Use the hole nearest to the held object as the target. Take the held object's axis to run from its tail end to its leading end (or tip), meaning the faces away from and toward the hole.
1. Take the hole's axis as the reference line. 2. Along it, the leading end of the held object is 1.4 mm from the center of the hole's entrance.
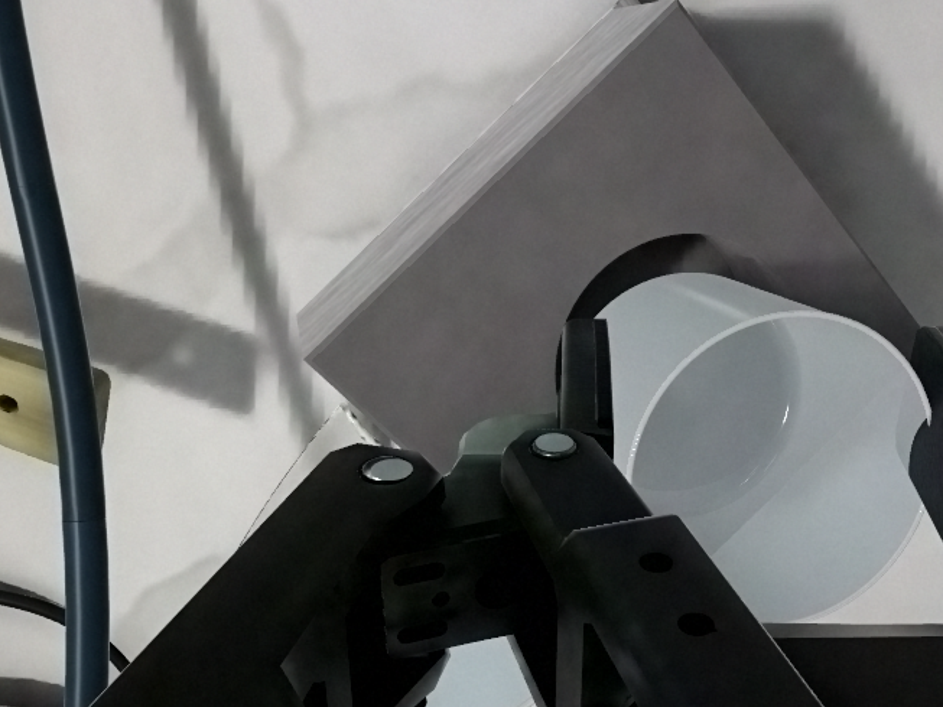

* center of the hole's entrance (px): [683, 366]
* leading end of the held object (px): [679, 395]
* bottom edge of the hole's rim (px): [681, 490]
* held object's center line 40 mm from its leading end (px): [766, 461]
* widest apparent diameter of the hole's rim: 265 px
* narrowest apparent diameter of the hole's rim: 239 px
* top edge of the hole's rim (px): [686, 233]
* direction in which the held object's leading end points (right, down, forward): [-0.27, -0.29, 0.92]
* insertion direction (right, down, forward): [-0.30, -0.31, 0.90]
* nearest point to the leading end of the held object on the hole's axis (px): [686, 368]
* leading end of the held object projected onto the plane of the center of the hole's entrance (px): [677, 393]
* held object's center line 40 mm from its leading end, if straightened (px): [772, 467]

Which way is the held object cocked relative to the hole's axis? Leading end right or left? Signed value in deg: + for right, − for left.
1

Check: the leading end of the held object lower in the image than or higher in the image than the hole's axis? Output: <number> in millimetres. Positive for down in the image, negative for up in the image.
5

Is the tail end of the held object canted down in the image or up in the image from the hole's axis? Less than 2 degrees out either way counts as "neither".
neither

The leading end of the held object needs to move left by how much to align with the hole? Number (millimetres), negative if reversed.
-1

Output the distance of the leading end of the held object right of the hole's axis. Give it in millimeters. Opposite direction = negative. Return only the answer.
-1
